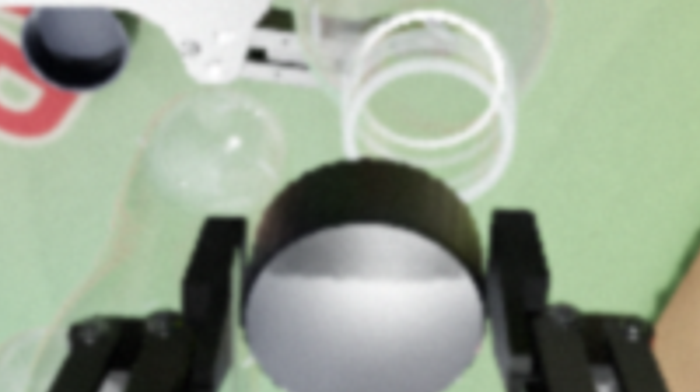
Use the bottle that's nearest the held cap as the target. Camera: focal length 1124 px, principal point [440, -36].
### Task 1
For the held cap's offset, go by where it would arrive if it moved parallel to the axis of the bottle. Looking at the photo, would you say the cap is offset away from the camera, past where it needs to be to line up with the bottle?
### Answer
Yes

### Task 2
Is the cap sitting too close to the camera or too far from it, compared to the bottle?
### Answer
Too far

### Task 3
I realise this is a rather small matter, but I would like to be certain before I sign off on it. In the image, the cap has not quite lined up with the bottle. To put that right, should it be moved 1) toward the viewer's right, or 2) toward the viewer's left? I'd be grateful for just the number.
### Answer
1
